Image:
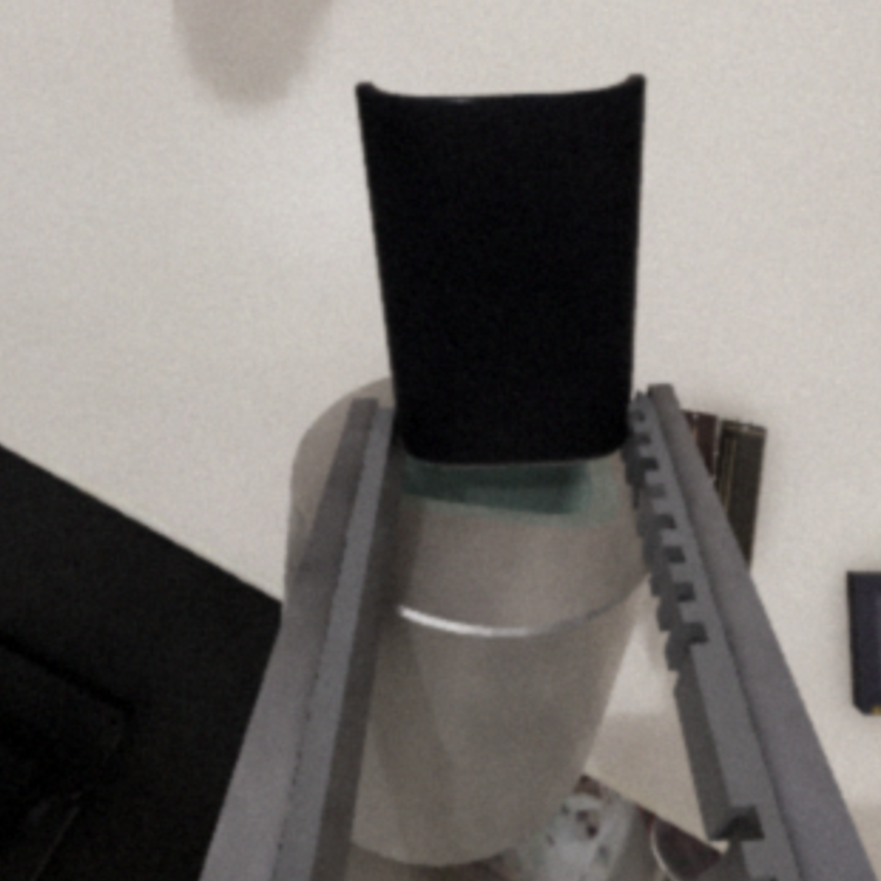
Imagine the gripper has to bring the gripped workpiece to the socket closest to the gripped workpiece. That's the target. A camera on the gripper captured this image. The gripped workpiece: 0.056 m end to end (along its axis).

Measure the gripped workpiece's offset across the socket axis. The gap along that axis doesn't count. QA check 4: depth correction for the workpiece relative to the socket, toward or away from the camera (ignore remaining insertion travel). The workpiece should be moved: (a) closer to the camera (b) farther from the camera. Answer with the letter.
b

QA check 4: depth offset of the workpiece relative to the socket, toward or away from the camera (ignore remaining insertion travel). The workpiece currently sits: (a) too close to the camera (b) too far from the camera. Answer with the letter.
a

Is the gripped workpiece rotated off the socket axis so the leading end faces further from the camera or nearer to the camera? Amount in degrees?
2° further

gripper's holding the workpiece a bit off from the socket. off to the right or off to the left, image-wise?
to the right

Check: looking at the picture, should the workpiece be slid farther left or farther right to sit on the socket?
Farther left

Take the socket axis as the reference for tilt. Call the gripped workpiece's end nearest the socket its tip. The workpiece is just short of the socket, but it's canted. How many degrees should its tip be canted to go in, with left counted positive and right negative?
+12°

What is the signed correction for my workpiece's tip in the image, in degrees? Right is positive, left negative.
-12°
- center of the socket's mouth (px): (486, 460)
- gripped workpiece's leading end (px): (515, 440)
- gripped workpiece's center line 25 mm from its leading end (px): (510, 298)
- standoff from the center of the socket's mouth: 11 mm
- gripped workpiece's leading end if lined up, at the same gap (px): (496, 410)
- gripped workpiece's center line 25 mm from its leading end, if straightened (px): (546, 300)
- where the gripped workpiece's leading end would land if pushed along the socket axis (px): (504, 493)
